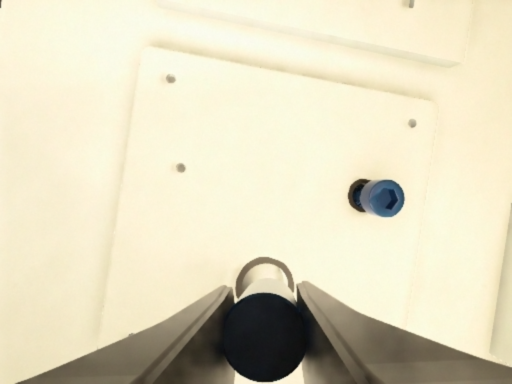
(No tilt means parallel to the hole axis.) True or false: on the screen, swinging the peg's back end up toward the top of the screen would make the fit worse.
True

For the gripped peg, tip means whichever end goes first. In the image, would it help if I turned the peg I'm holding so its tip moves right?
No

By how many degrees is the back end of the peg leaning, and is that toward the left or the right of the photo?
11.7°, toward the left.

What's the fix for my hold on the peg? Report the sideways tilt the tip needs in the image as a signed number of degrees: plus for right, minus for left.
-11.7°

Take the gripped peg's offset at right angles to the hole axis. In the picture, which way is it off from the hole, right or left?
left

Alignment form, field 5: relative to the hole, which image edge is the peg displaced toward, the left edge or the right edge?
Left edge

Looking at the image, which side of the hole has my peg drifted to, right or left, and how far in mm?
Left, 5.0 mm

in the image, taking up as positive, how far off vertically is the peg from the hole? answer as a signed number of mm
+2.2 mm
